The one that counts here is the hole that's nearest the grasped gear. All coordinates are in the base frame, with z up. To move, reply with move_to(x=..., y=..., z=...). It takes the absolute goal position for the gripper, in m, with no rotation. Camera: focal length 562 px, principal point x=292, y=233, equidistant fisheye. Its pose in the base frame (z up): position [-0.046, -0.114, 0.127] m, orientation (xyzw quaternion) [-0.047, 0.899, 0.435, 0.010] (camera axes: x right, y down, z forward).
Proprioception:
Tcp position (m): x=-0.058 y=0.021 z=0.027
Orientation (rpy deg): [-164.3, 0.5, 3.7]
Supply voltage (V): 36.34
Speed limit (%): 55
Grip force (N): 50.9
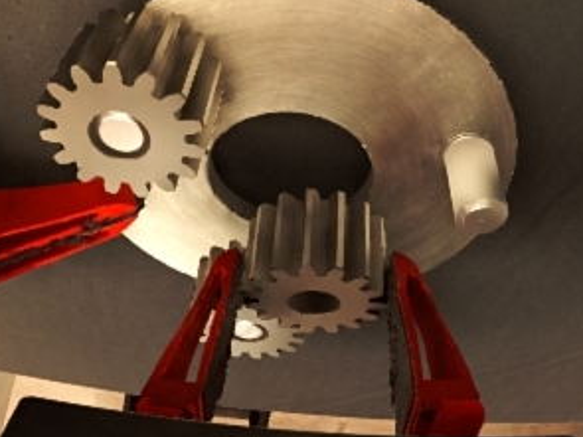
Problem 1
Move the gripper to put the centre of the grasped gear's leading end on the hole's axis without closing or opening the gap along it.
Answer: move_to(x=-0.048, y=0.007, z=0.027)

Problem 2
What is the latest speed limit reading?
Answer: 55%
